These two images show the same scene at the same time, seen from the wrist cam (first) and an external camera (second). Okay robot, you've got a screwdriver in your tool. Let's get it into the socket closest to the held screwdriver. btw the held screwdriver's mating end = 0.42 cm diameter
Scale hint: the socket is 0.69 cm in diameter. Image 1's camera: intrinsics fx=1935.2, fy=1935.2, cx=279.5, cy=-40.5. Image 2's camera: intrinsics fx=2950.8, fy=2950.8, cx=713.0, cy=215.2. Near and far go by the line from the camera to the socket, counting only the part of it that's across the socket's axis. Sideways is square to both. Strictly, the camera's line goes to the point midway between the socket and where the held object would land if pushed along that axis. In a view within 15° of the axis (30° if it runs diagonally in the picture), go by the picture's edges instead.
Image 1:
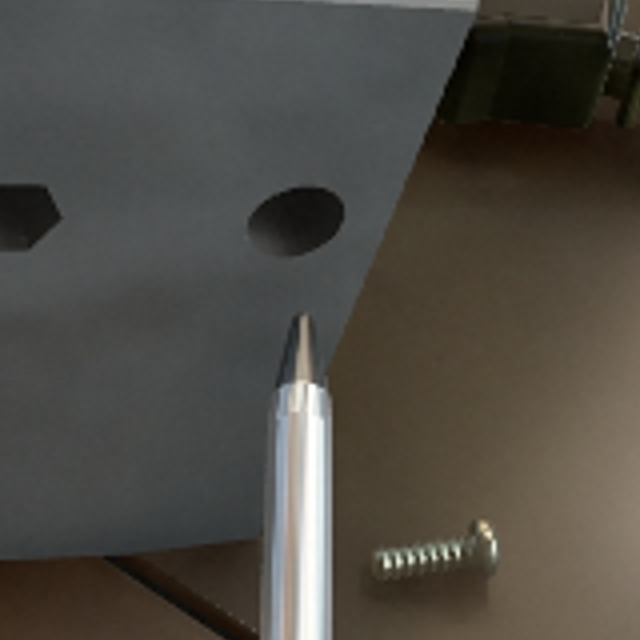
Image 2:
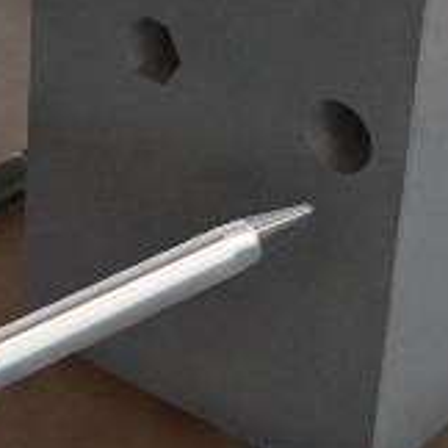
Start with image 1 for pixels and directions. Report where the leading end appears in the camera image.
x=302, y=318
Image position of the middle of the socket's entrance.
x=295, y=222
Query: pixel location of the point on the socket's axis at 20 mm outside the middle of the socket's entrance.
x=376, y=461
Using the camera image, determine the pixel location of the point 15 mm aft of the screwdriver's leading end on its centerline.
x=299, y=505
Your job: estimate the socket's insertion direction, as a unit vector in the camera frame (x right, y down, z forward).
[-0.24, -0.62, 0.75]
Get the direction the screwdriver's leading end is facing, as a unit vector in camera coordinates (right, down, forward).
[0.02, -0.63, 0.78]
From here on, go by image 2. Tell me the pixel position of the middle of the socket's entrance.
x=337, y=136
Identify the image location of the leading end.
x=311, y=210
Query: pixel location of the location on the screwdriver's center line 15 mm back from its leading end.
x=166, y=278
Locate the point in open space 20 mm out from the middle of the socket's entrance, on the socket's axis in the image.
x=190, y=241
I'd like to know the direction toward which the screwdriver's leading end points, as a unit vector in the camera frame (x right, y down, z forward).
[0.69, -0.37, 0.62]
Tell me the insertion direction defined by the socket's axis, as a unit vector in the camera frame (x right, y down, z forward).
[0.48, -0.44, 0.76]
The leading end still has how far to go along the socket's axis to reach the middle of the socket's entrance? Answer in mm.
4 mm
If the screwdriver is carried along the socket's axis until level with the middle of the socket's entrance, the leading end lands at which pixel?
x=340, y=188
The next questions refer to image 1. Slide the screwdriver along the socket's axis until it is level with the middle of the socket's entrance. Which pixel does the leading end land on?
x=287, y=272
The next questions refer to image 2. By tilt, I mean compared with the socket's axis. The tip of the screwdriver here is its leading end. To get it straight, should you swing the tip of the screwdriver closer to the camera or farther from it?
farther
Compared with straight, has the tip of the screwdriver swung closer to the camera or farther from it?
closer
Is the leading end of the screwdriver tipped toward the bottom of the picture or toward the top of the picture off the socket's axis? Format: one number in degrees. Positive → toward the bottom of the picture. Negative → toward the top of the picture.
+9
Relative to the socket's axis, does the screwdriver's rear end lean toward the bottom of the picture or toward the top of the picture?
up
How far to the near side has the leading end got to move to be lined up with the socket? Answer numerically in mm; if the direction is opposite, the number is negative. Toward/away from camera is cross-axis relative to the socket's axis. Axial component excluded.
+3
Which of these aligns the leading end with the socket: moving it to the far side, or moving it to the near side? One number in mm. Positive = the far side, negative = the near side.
-3
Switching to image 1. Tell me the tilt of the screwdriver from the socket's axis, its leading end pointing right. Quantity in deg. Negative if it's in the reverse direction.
+15
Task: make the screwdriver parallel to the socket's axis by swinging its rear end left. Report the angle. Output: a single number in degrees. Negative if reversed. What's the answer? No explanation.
-15
